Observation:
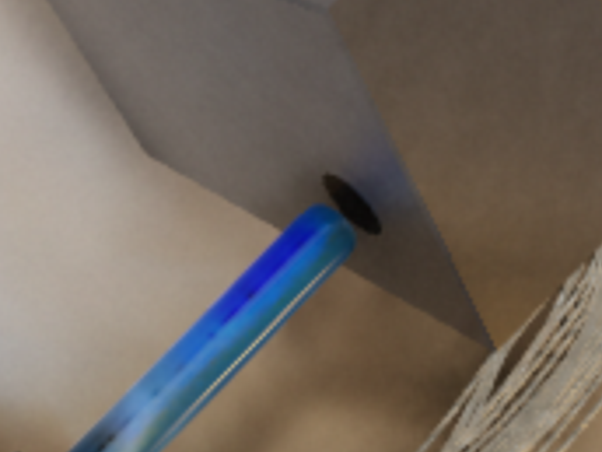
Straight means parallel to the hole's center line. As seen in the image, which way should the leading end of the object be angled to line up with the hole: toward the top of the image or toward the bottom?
bottom
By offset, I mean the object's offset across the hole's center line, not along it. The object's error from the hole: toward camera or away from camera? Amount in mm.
Away from camera, 4 mm.
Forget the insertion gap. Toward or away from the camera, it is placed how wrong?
Too far away from the camera
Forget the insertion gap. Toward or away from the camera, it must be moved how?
Toward the camera
